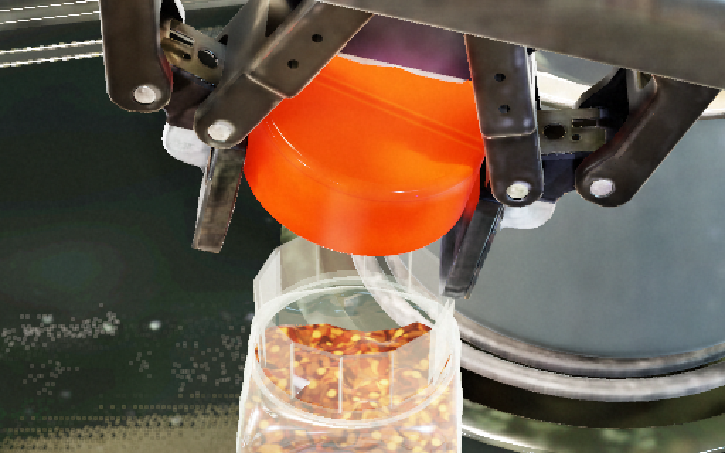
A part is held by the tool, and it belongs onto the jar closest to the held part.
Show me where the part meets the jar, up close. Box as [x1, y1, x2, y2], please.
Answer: [120, 0, 540, 420]
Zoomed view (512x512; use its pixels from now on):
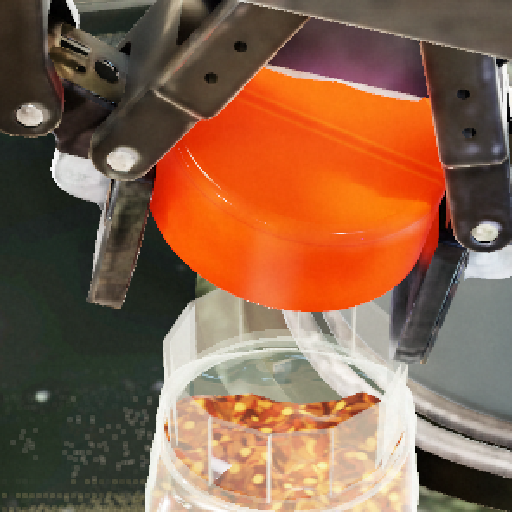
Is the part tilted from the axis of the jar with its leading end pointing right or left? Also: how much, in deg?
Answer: left, 12 degrees
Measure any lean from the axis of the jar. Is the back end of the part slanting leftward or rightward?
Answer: It slants rightward.
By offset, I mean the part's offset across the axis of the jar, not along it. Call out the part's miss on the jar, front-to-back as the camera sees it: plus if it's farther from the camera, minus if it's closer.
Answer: +8.3 mm
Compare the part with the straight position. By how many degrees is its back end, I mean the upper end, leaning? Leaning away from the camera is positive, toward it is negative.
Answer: -9°
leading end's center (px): (288, 201)
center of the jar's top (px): (284, 352)
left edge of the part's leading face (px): (146, 179)
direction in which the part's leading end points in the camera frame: [-0.22, 0.63, 0.74]
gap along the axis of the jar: 33.1 mm
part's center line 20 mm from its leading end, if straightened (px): (289, 119)
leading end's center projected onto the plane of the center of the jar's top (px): (286, 325)
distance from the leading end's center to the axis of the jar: 8.3 mm
